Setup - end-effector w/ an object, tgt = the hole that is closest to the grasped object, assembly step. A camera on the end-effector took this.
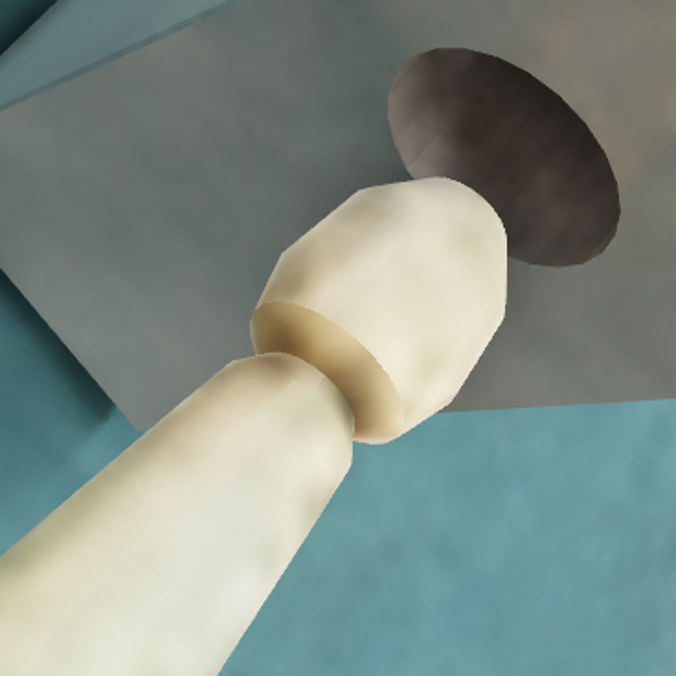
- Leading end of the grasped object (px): (475, 203)
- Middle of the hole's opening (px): (499, 161)
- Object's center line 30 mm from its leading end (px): (183, 536)
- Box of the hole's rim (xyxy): [387, 48, 620, 267]
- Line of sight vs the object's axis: 56°
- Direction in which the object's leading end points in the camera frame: [0.63, -0.72, 0.30]
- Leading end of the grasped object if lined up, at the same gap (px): (489, 173)
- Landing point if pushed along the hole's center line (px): (485, 192)
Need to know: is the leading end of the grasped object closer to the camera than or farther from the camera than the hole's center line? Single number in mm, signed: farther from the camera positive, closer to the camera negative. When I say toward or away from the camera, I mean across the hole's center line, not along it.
3.5
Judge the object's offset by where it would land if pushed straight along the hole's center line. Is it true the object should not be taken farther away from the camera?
Yes
